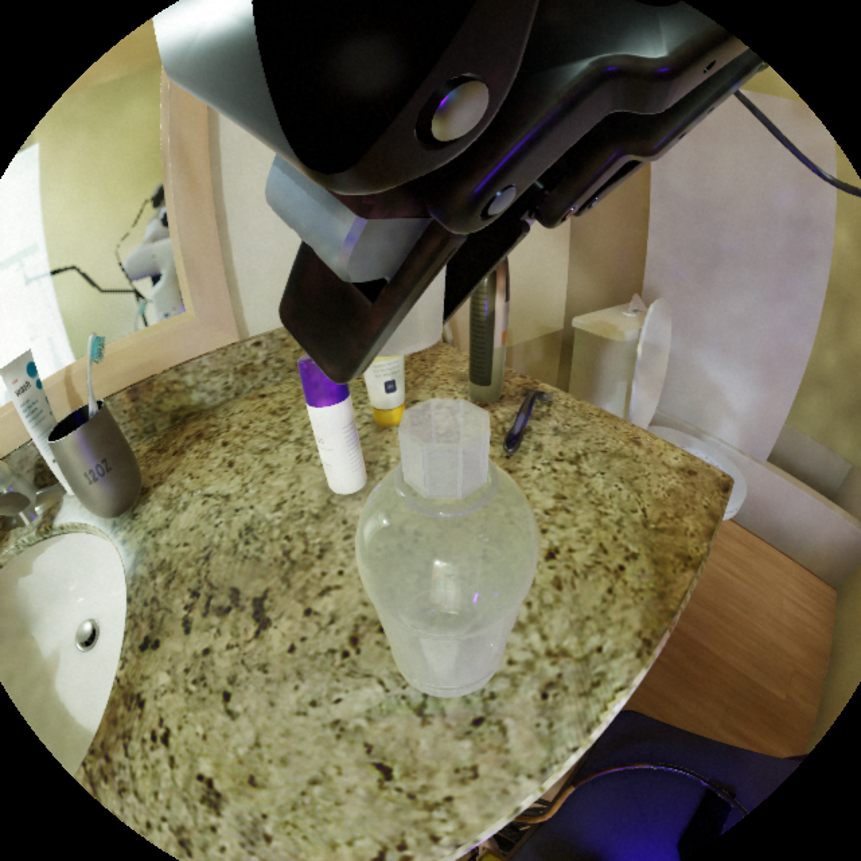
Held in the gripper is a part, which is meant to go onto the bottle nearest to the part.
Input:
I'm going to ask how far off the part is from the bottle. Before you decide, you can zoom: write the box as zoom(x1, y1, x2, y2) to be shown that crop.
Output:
zoom(230, 170, 590, 530)
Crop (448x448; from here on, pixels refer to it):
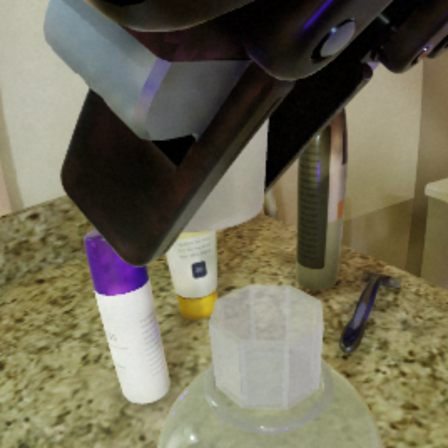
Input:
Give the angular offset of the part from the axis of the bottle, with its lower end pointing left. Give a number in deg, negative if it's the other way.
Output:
+6
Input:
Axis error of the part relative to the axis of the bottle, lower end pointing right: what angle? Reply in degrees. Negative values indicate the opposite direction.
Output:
-6
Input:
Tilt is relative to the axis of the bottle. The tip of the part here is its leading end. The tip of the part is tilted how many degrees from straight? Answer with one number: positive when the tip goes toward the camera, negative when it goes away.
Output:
-4°
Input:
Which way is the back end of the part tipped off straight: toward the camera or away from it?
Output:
The back end is tipped toward the camera.
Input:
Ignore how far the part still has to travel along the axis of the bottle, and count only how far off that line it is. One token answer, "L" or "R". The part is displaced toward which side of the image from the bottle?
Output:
L
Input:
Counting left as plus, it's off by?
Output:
13.4 mm
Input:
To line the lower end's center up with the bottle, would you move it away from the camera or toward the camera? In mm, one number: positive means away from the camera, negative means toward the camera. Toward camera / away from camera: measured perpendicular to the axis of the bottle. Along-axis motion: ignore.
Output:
-6.1
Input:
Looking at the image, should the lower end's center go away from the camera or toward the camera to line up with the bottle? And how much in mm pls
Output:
6.1 mm toward
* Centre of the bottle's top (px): [266, 311]
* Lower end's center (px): [185, 200]
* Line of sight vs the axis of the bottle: 57 deg
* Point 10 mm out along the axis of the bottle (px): [265, 264]
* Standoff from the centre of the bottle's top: 21.2 mm
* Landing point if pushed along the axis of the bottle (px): [197, 300]
